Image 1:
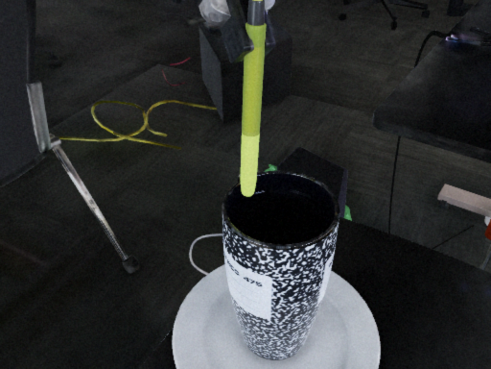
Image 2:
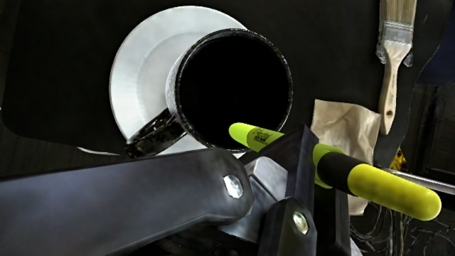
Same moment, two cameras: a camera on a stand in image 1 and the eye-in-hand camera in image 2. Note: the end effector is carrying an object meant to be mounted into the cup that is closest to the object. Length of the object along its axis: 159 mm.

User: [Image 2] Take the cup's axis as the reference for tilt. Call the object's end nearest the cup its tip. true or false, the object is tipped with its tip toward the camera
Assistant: false
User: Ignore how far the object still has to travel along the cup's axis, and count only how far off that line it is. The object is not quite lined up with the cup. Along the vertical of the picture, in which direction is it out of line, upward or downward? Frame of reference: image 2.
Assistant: Downward
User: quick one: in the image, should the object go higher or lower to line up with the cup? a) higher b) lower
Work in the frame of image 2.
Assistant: a
